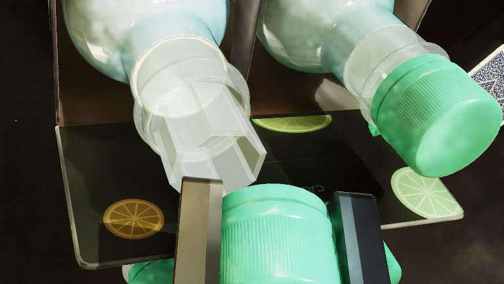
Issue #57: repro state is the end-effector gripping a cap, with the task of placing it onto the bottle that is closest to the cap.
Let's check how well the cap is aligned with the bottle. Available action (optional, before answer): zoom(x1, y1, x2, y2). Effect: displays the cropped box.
zoom(110, 54, 340, 284)
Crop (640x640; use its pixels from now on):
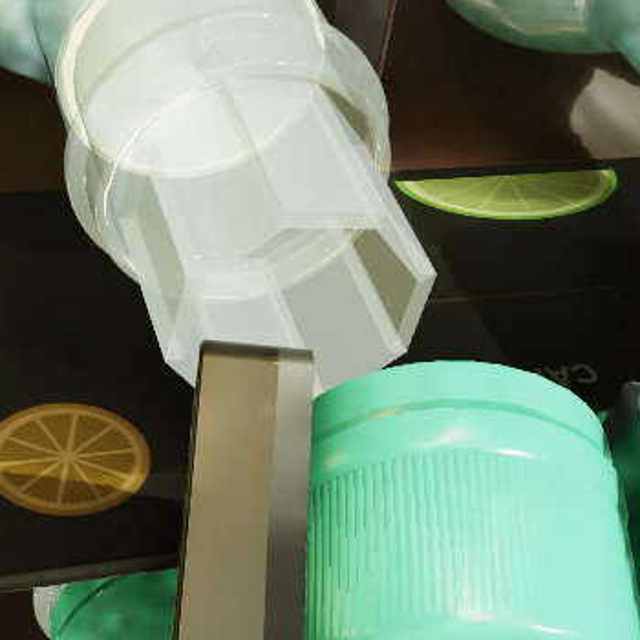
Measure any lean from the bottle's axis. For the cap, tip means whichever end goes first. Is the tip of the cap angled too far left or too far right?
Too far right
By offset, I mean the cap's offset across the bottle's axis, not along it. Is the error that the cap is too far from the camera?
Yes
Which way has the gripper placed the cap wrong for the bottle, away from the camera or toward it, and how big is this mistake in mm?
Away from the camera, 9.8 mm.
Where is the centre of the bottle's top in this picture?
[303, 317]
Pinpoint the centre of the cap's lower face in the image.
[437, 467]
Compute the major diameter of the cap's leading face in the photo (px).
342 px
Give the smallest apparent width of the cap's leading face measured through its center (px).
197 px
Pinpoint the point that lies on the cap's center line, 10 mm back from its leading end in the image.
[447, 591]
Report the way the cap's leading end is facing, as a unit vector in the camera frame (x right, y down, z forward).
[-0.05, -0.72, 0.69]
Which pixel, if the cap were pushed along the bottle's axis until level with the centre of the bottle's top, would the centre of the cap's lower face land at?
[391, 372]
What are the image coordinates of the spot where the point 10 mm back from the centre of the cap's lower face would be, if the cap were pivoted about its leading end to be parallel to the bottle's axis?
[491, 579]
